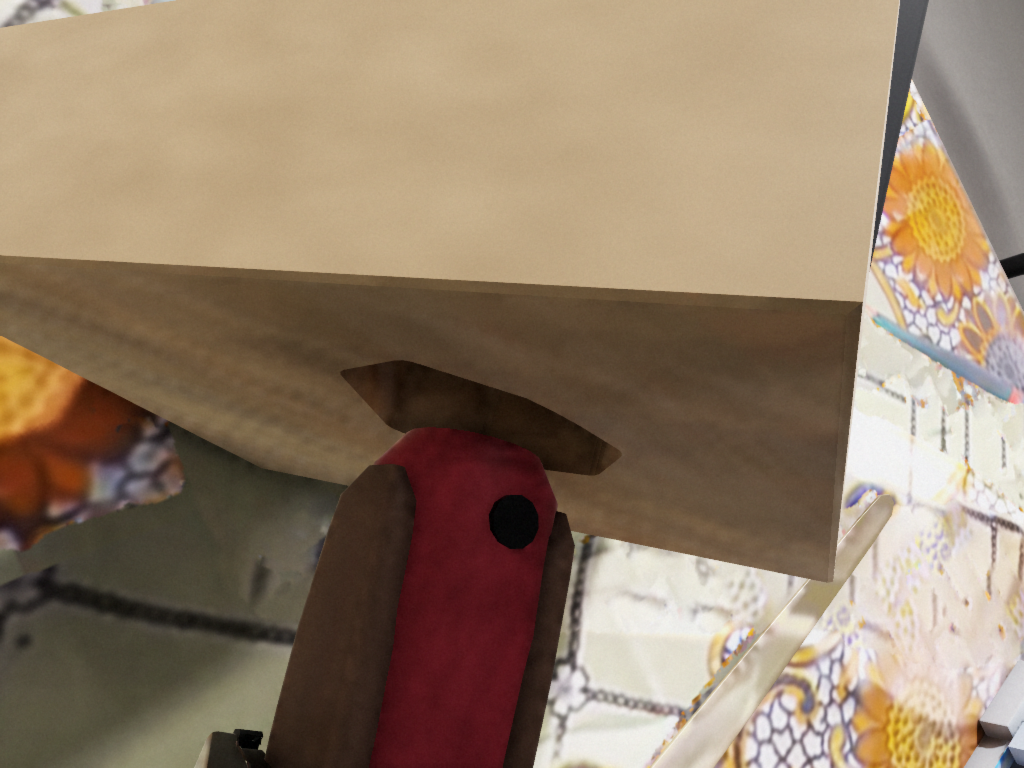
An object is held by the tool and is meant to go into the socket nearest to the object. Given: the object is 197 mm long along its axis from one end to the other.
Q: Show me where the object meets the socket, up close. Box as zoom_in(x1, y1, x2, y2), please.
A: zoom_in(180, 278, 670, 768)
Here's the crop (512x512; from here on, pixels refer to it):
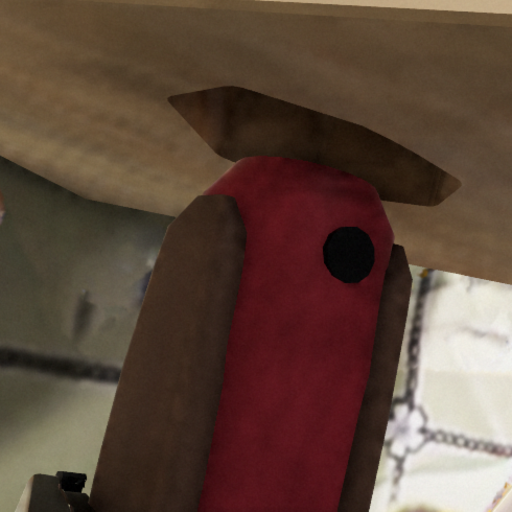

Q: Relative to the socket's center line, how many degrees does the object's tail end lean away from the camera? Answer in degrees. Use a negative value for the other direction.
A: 0

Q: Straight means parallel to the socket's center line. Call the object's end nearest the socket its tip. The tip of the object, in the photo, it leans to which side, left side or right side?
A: left

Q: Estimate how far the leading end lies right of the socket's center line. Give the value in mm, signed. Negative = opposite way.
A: 0.4

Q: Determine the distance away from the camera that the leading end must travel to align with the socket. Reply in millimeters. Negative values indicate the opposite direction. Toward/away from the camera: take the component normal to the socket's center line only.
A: -4.3
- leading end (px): (308, 173)
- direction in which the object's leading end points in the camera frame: [0.20, -0.92, 0.33]
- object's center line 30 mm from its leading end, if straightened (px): (232, 424)
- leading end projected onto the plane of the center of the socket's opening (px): (311, 164)
